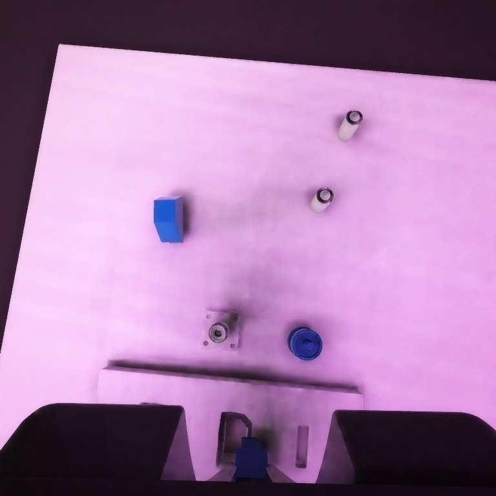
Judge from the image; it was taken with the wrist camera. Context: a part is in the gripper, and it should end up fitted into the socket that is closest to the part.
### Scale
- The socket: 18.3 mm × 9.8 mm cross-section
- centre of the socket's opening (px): (235, 441)
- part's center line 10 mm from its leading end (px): (250, 472)
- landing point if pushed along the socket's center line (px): (250, 452)
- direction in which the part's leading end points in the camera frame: [0.01, -0.10, 0.99]
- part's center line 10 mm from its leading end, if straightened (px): (251, 465)
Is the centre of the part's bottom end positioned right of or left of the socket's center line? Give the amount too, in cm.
right, 0.68 cm
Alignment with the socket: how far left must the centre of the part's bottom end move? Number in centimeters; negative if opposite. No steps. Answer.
0.68
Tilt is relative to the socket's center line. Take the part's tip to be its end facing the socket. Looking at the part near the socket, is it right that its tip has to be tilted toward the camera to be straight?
No
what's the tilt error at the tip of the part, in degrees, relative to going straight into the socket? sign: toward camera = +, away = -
+15°
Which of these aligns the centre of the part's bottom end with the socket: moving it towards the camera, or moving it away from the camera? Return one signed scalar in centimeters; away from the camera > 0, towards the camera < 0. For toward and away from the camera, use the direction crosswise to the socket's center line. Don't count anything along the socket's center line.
-0.42
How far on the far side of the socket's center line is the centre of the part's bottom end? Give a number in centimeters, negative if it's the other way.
0.42
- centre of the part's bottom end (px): (250, 455)
